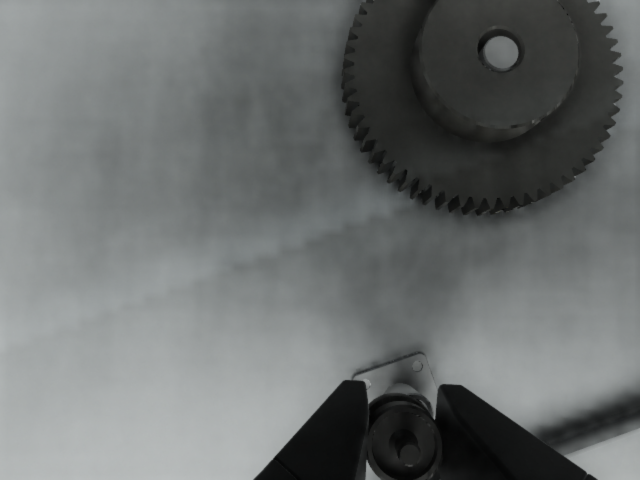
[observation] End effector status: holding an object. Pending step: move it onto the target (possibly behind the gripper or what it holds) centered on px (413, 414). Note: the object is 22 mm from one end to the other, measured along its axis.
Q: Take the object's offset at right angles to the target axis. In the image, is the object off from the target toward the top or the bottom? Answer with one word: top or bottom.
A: bottom
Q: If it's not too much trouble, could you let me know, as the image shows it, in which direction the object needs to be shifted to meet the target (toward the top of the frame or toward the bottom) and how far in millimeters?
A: Toward the top of the frame, 3.0 mm
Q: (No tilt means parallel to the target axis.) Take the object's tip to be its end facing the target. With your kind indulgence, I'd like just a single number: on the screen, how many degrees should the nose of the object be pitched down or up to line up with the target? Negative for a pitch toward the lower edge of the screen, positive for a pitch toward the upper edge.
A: +2°
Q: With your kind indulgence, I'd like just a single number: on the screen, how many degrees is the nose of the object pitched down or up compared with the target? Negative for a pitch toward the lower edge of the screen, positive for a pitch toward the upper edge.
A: -2°
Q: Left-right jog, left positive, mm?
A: -3.7 mm
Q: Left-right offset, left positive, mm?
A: 3.7 mm
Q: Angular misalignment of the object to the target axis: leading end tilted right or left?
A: right
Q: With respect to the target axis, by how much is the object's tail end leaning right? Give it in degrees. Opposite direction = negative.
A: -3
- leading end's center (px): [395, 431]
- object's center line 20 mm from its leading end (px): [408, 451]
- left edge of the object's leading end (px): [357, 431]
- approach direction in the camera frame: [-0.03, 0.11, 0.99]
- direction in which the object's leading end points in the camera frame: [0.03, 0.16, 0.99]
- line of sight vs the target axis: 14°
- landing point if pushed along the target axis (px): [394, 430]
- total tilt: 4°
